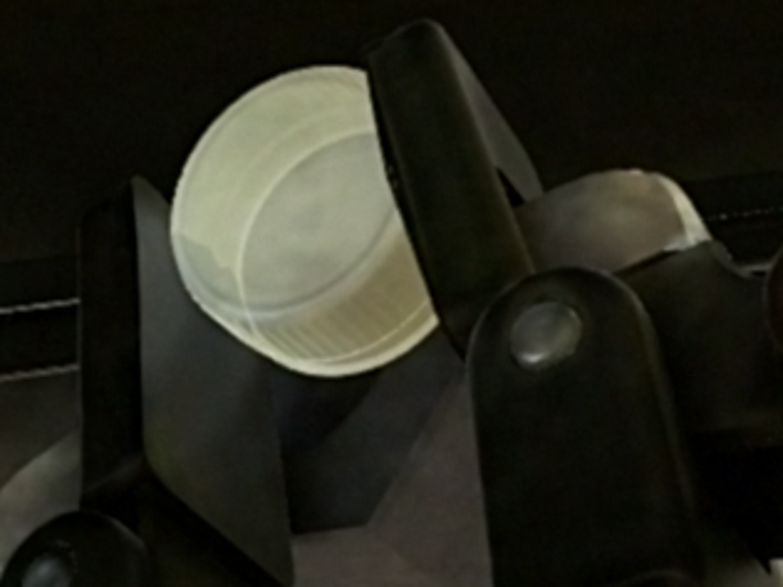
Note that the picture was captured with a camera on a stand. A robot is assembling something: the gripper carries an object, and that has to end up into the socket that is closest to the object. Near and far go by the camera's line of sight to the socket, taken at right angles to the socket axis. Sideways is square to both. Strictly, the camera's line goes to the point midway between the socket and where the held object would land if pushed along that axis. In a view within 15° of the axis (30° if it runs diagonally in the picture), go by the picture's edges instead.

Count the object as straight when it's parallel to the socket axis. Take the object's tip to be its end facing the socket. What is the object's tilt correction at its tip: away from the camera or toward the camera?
The tip needs 9° toward the camera.
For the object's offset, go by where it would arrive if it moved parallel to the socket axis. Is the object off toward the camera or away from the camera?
toward the camera
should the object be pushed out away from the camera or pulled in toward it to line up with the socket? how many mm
pushed out away from the camera, 4 mm
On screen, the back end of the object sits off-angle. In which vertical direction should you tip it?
Up
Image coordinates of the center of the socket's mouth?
(274, 340)
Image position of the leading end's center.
(351, 246)
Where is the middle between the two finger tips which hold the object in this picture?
(303, 181)
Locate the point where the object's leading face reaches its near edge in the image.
(439, 323)
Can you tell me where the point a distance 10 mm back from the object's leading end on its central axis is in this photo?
(303, 203)
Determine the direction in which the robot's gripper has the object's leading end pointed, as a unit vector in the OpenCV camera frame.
[0.46, 0.37, 0.81]
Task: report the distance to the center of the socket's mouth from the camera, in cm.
13.9 cm
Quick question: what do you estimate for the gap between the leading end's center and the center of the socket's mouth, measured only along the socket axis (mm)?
6 mm
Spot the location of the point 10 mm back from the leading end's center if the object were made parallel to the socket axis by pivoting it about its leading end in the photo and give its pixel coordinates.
(299, 190)
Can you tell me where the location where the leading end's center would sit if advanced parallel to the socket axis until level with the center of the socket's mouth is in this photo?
(380, 276)
